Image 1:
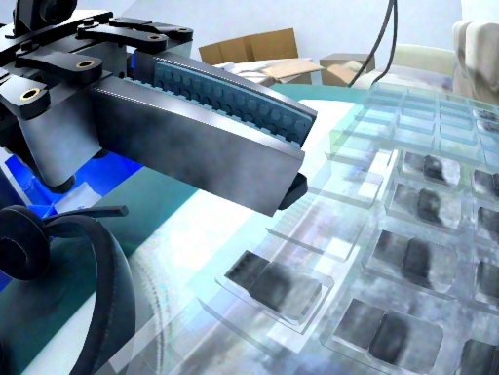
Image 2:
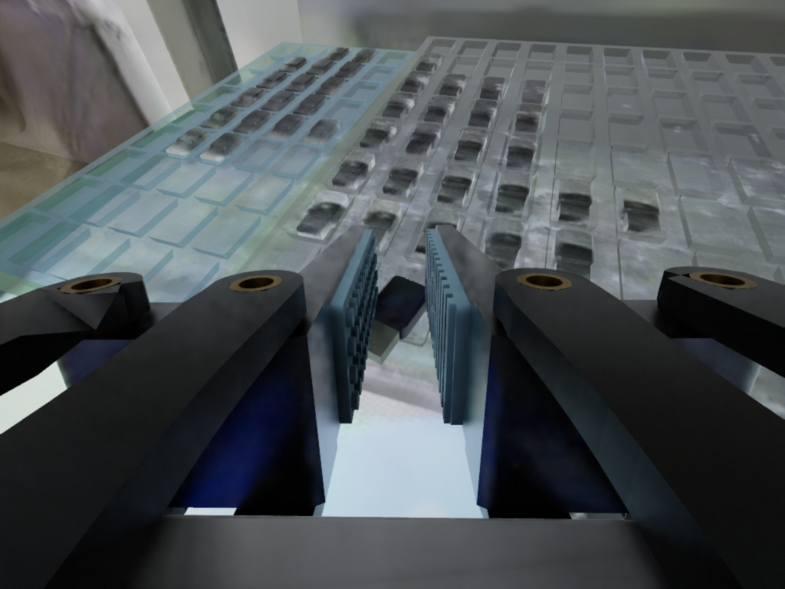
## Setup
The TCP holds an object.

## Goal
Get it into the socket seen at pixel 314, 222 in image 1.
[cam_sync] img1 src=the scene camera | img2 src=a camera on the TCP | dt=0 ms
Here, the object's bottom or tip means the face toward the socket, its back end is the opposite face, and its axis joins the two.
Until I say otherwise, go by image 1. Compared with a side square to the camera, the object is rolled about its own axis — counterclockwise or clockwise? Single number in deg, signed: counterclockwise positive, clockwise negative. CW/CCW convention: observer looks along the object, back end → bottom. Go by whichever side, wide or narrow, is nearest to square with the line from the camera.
34

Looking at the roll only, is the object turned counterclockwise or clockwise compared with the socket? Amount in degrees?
14° clockwise

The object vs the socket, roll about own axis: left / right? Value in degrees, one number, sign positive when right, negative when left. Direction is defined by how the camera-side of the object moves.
-14

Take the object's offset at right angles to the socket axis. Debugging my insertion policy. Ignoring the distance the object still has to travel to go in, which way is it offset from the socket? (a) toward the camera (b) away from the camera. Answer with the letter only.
b

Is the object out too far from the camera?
Yes
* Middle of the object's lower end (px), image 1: [269, 186]
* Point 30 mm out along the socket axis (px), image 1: [308, 149]
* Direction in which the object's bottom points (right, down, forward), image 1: [0.21, 0.77, 0.61]
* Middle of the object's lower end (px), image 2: [390, 323]
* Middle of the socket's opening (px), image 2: [411, 299]
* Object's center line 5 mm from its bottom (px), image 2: [390, 314]
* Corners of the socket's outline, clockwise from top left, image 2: [400, 262], [448, 272], [425, 344], [370, 330]
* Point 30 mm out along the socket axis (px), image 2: [411, 237]
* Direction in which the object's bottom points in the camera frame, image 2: [0.04, 0.65, 0.76]
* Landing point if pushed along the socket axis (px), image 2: [392, 341]
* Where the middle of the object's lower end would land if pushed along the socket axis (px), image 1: [273, 205]

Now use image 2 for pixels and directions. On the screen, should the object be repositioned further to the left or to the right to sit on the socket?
It should be repositioned further to the right.

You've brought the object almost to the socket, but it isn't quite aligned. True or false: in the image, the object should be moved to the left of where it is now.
False
